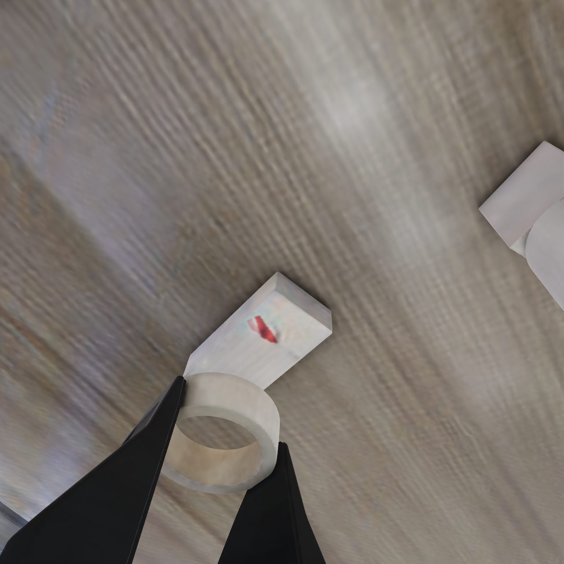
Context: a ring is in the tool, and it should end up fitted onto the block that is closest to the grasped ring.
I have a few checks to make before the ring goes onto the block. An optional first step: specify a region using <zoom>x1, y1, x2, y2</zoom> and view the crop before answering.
<zoom>90, 240, 370, 520</zoom>
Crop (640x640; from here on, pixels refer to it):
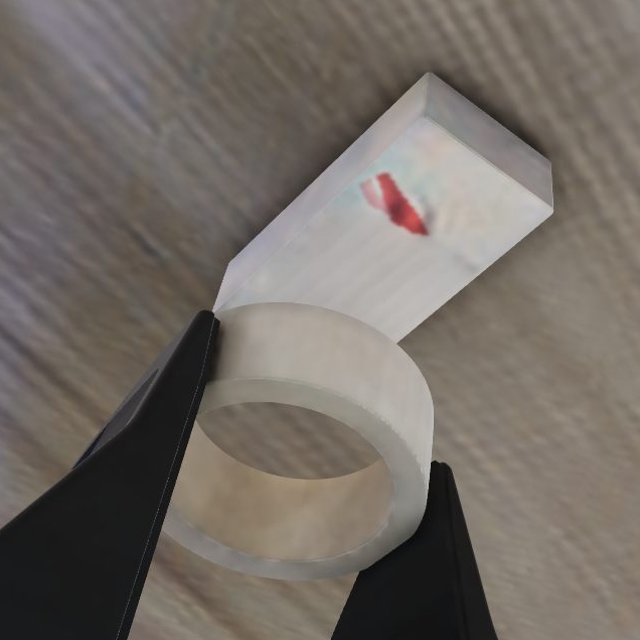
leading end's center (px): (296, 405)
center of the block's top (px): (374, 267)
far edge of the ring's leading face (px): (277, 494)
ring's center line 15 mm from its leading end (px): (277, 486)
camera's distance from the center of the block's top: 18.9 cm
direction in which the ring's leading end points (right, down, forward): [0.06, -0.51, 0.86]
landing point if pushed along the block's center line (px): (330, 273)

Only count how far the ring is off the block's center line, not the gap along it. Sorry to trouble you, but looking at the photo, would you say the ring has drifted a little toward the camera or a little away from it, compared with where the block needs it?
away

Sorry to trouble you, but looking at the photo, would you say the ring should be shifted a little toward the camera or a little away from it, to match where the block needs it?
toward

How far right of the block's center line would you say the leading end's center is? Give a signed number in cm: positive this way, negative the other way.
-0.73

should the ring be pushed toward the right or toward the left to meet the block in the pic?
toward the right

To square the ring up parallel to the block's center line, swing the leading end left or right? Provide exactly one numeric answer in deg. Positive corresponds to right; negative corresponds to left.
1

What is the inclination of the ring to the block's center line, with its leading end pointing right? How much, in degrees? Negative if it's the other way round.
-1
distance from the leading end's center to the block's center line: 0.80 cm
